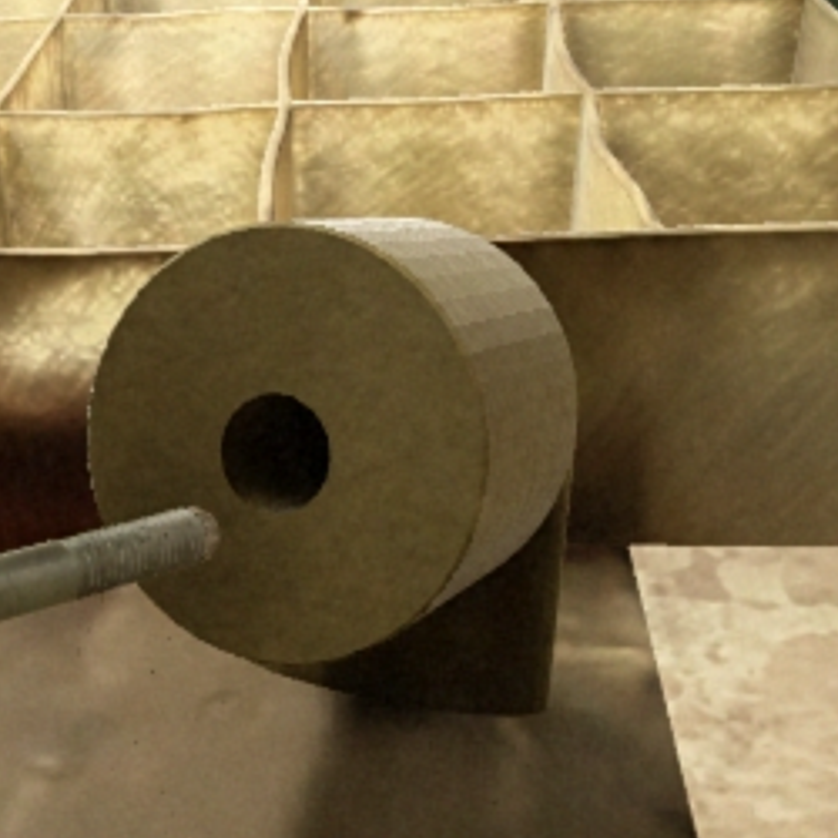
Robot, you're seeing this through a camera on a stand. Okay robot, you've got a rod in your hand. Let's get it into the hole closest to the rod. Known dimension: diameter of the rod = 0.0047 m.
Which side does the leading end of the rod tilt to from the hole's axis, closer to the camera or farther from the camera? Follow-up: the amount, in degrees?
21° closer

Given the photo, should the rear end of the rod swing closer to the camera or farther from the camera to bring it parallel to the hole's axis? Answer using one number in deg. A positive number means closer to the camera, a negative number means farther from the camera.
21

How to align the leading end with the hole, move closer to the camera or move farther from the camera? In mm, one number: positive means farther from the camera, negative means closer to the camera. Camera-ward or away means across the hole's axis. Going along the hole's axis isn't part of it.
-1.8
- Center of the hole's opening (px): [274, 454]
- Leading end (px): [210, 531]
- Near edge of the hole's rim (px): [327, 435]
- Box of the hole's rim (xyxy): [220, 393, 330, 514]
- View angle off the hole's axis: 24°
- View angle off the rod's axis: 47°
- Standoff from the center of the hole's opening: 13.0 mm
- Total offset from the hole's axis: 4.5 mm
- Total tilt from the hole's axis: 21°
